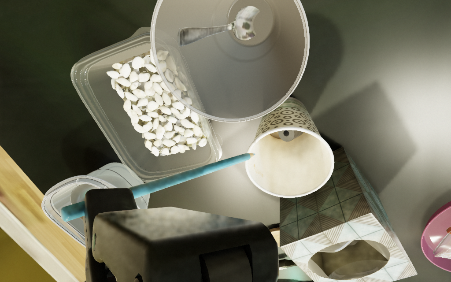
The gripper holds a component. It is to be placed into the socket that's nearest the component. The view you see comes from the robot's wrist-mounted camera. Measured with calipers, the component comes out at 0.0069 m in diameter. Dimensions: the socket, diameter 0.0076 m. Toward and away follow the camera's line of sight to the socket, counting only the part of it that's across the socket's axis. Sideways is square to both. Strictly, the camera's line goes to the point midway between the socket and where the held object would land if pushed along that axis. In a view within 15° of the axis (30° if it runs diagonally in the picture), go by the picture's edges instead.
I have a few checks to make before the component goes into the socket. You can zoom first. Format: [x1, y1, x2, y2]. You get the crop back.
[210, 100, 310, 200]
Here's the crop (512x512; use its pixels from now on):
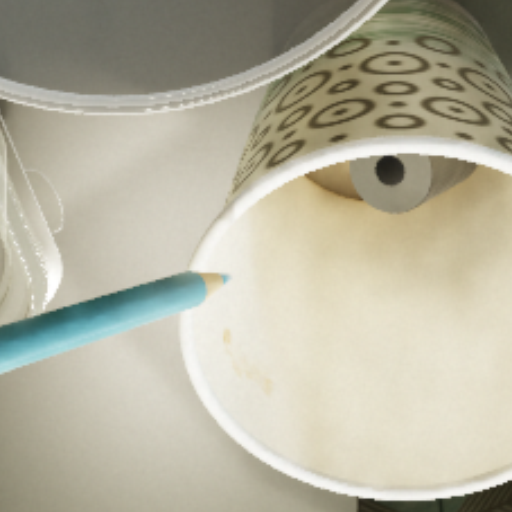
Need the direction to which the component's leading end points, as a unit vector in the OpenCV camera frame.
[0.59, -0.12, 0.80]
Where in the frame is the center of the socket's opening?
[389, 170]
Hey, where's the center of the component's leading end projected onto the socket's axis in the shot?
[220, 252]
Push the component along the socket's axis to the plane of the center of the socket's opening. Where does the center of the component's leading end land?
[397, 190]
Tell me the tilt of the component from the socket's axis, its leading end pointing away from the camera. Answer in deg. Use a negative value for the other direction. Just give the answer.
+4
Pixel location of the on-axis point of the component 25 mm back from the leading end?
[159, 299]
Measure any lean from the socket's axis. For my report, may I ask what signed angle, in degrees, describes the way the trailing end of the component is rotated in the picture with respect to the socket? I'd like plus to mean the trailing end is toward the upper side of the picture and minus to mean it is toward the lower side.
+5°
